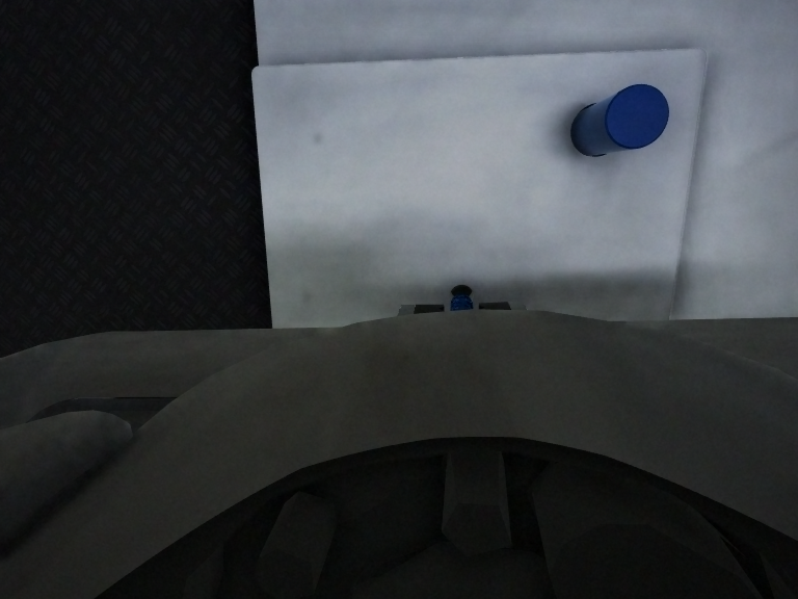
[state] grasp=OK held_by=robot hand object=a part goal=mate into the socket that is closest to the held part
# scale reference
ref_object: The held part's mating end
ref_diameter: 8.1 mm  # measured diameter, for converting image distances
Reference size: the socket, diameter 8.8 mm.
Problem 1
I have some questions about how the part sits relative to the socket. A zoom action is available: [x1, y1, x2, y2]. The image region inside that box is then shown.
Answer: [400, 230, 510, 340]
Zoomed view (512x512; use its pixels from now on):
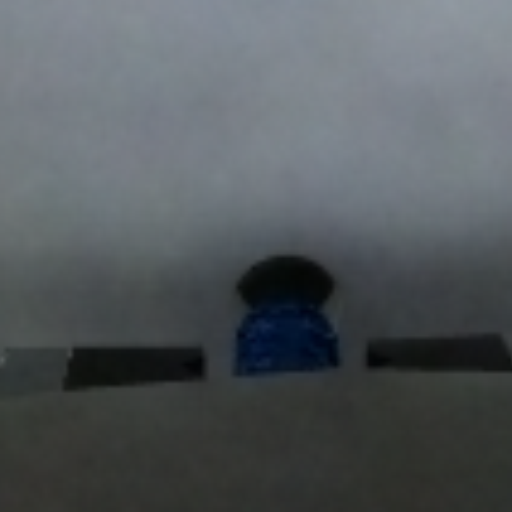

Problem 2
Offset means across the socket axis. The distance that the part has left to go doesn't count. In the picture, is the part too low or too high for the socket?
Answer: It's too low in the picture.

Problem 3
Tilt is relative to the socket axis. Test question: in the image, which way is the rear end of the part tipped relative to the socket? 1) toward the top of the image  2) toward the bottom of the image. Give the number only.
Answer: 2

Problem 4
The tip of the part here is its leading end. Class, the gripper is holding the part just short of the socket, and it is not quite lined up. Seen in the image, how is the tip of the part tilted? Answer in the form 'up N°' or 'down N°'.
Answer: up 10.5°

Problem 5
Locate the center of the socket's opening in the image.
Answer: [286, 310]

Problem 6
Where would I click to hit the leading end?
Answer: [286, 344]

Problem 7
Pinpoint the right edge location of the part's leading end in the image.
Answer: [338, 345]

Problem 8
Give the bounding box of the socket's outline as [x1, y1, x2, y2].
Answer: [232, 257, 341, 362]

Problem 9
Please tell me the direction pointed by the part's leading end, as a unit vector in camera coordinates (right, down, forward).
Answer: [0.11, -0.43, 0.90]

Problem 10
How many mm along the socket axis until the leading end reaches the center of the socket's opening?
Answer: Unclear from nearly end-on: roughly 0 to 14 mm. A look from the side would help.

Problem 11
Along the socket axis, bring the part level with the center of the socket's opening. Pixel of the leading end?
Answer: [286, 332]

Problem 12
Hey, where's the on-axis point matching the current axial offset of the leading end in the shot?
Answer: [287, 321]
